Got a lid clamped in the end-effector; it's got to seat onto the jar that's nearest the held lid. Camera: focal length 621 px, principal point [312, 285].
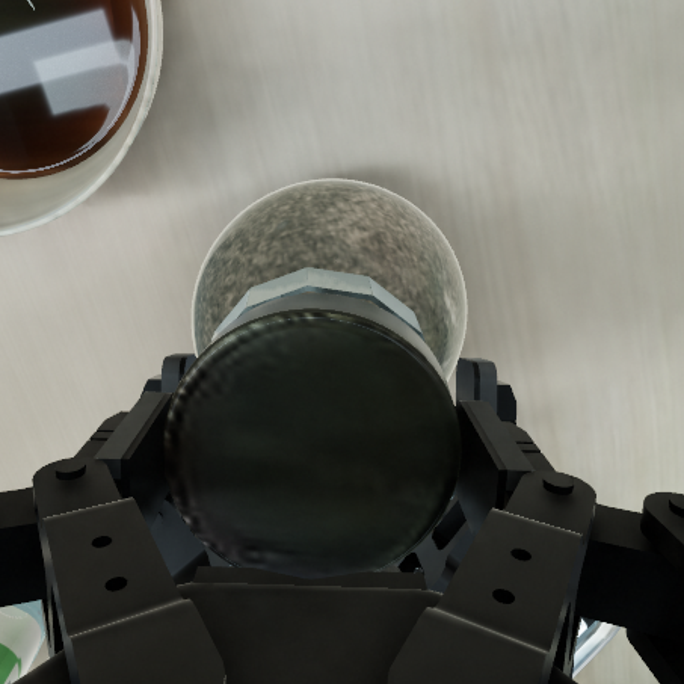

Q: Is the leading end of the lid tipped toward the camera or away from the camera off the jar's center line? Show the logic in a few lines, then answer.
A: If it were straight, the lid would be seen about 32° from end-on
It's seen about 24° from end-on
Its rear end leans 32 - 24 = 8° toward the camera, so its leading end points away from the camera
=> away

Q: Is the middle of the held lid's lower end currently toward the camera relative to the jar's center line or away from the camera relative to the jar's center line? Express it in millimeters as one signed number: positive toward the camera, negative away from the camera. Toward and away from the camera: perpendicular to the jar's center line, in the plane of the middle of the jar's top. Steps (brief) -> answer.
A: Leading end at [317, 424], jar at [319, 399]
Gap along the axis ≈ 4.8 mm
Pushed straight on, it lands at [317, 414]
Its miss has a component of 14.5 px away from the camera
Scale that way ≈ 3.42 px/mm
Offset = 14.5 / 3.42 = 4.2 mm
=> -4.2

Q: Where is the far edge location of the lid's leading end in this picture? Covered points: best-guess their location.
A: [318, 545]

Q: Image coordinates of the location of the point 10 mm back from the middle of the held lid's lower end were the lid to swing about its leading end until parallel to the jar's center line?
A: [317, 447]
